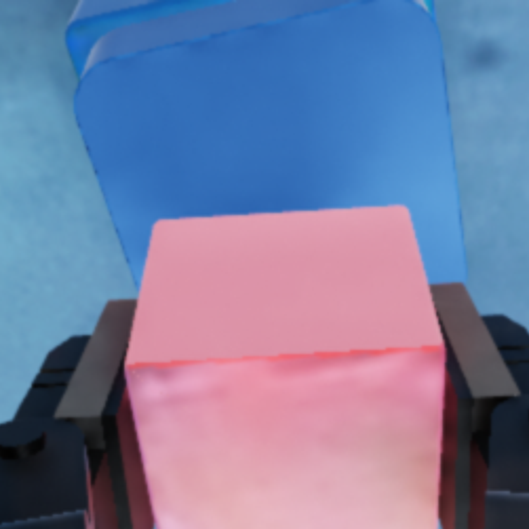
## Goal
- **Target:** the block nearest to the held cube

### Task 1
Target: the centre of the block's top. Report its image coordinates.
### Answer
[284, 201]

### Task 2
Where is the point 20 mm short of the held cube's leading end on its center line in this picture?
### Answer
[290, 399]

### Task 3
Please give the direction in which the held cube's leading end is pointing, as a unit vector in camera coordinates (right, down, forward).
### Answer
[-0.03, -0.59, 0.81]

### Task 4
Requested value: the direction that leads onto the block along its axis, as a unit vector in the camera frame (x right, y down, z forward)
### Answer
[-0.05, -0.59, 0.80]

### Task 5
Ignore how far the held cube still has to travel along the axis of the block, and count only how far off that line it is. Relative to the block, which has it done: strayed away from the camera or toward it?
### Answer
away

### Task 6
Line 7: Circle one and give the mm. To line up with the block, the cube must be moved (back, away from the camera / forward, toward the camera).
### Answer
Forward, toward the camera, 3.3 mm

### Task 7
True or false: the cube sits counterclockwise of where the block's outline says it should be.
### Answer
False.

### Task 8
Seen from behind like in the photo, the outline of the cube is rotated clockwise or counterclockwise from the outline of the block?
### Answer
clockwise

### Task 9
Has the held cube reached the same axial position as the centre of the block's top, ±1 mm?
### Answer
No

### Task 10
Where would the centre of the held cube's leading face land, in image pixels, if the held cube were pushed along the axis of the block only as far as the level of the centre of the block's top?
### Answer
[280, 218]
